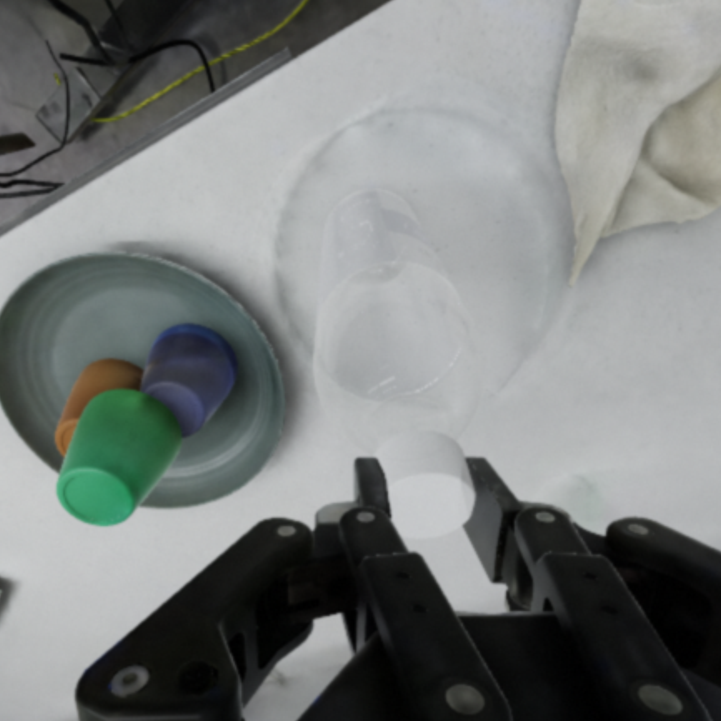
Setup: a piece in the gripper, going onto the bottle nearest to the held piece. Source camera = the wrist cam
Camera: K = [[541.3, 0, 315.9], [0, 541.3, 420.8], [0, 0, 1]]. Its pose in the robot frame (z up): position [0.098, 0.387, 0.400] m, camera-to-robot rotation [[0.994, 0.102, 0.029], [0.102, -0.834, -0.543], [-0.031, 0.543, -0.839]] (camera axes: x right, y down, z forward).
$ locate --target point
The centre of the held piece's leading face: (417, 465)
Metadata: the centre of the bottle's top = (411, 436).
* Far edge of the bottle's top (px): (419, 472)
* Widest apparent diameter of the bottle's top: 97 px
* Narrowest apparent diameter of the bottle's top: 78 px
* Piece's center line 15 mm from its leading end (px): (424, 501)
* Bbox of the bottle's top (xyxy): [364, 394, 459, 473]
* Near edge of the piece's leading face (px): (410, 431)
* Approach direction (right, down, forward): [0.03, -0.54, 0.84]
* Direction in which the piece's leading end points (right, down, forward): [0.00, -0.65, 0.76]
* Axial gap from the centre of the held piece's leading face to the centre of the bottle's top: 18.8 mm
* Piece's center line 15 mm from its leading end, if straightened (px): (423, 496)
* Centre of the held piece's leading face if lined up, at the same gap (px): (418, 469)
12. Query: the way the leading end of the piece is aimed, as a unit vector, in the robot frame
[-0.05, 0.13, -0.99]
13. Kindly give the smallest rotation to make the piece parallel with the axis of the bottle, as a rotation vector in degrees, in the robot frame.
[-8, -3, 0]
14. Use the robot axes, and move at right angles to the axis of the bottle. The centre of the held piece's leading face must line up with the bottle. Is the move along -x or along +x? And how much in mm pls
+x, 0.8 mm
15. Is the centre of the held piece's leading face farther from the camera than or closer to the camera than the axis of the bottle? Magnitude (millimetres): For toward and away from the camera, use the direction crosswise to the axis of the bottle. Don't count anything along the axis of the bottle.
Closer, 1.7 mm
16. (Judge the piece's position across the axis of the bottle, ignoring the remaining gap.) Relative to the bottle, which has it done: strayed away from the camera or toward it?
toward
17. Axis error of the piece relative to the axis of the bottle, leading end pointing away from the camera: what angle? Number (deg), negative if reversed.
-8
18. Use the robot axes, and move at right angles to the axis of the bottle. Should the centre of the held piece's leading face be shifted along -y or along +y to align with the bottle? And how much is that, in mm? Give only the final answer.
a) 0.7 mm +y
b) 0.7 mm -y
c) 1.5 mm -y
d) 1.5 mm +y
c
